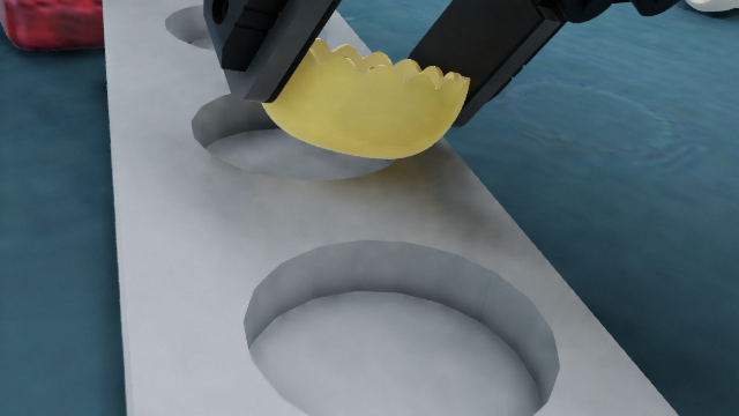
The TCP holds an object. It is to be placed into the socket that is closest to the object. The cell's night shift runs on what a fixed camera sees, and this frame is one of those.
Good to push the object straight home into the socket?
Not yet. Tilt the object's top 6° to the left and 15° toward the viewer, pivoting on its lower end. Shift the object 10 mm to the left and 13 mm away from the viewer. Then slide it straight in.
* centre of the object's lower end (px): (344, 143)
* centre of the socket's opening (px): (300, 128)
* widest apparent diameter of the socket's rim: 213 px
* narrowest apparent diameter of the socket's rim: 91 px
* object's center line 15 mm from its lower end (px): (359, 76)
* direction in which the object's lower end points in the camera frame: [-0.22, 0.94, 0.25]
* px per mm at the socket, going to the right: 4.2
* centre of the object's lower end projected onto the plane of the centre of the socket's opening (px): (342, 157)
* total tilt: 17°
